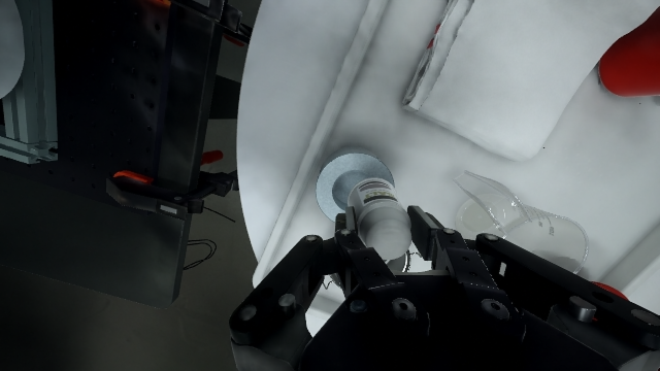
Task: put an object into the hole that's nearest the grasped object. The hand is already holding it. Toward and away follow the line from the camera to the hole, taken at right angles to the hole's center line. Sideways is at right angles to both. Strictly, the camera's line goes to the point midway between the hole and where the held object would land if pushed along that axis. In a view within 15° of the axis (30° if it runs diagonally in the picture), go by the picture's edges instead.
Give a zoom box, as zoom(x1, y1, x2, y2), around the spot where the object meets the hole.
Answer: zoom(290, 160, 420, 290)
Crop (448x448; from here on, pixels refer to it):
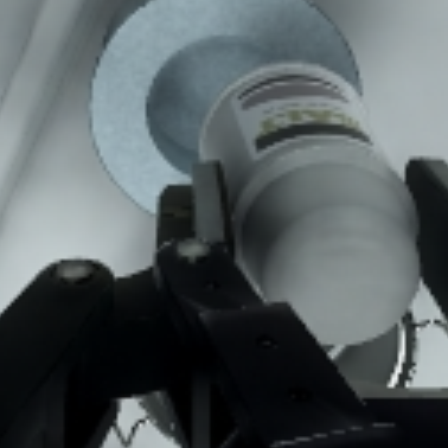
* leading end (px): [284, 143]
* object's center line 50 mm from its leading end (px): [322, 233]
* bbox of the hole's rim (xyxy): [145, 35, 302, 183]
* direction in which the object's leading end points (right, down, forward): [0.03, -0.30, 0.95]
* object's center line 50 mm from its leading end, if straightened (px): [323, 233]
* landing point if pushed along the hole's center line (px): [271, 113]
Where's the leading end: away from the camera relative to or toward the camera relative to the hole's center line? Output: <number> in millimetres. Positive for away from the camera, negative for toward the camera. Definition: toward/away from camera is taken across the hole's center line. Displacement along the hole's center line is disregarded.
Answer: 5.2
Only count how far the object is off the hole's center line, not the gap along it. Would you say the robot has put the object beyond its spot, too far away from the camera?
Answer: Yes
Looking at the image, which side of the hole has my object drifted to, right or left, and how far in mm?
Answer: Right, 13.2 mm
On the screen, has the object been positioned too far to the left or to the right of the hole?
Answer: It has been positioned too far to the right.
